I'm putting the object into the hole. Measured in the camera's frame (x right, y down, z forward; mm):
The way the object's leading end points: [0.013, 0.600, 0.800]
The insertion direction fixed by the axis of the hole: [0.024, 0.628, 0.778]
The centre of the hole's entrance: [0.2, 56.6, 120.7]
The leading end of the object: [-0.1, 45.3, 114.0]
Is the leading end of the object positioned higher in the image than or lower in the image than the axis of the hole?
higher

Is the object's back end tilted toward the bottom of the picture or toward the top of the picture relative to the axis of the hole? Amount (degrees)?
down, 2 degrees

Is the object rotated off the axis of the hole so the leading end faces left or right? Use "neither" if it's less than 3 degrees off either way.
neither
